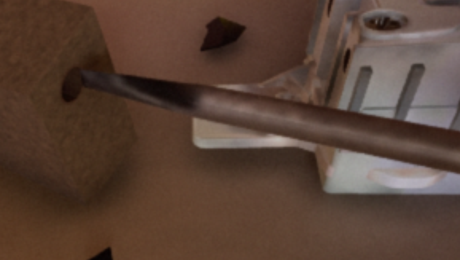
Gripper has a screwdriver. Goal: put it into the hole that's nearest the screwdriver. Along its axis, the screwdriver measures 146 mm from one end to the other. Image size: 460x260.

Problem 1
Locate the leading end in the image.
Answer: (82, 78)
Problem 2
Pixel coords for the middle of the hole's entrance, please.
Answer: (73, 84)
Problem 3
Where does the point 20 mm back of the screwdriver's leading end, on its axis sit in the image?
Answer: (202, 101)
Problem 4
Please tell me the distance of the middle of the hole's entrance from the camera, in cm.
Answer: 10.7 cm
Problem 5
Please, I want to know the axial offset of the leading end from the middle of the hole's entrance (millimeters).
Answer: 2.3
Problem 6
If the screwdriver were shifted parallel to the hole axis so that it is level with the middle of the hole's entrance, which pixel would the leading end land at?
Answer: (71, 74)
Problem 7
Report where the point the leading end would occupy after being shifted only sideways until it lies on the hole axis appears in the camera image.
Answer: (83, 88)
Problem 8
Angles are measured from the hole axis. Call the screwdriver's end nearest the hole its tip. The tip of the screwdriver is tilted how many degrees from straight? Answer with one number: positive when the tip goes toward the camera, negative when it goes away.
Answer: +7°
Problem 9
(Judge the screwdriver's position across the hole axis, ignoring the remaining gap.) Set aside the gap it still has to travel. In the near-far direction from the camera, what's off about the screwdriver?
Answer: It's too near the camera.
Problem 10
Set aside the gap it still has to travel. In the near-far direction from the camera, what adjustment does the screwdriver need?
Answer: Move it farther from the camera.
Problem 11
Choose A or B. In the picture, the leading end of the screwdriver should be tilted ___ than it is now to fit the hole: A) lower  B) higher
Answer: B
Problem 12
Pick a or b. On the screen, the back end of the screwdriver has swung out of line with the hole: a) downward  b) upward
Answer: b
